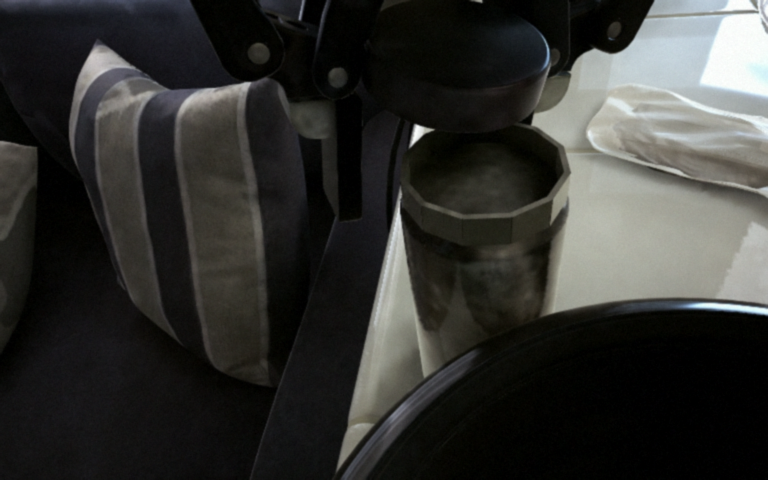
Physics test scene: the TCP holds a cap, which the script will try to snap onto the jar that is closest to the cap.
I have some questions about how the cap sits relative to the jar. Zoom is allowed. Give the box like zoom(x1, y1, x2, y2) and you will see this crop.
zoom(280, 0, 660, 380)
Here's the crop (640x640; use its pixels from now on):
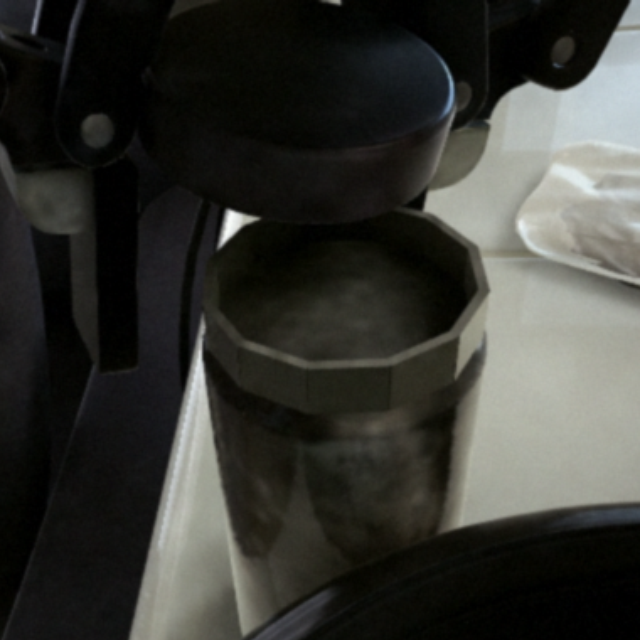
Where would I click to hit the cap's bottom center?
(286, 133)
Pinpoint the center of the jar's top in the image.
(341, 275)
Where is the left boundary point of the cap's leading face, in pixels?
(137, 117)
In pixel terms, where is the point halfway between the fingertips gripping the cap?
(233, 332)
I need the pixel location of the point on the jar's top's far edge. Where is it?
(336, 199)
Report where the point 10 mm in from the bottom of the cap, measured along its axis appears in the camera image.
(298, 70)
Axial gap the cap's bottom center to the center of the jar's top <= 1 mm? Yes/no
no
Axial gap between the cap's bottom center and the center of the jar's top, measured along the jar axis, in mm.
10 mm
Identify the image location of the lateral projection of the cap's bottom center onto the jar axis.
(341, 215)
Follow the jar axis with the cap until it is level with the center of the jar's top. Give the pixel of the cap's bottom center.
(289, 190)
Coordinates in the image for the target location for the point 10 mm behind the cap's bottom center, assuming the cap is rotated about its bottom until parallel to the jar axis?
(284, 68)
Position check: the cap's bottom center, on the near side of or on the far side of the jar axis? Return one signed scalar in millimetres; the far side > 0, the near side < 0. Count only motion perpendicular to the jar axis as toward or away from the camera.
23
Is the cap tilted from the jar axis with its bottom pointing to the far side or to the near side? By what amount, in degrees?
far side, 3°
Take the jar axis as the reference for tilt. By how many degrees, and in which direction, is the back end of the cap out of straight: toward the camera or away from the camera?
3°, toward the camera
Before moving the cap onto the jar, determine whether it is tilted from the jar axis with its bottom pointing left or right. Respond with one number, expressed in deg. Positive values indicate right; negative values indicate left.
-11
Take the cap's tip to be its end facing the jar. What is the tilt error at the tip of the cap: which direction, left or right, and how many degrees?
Left, 11°
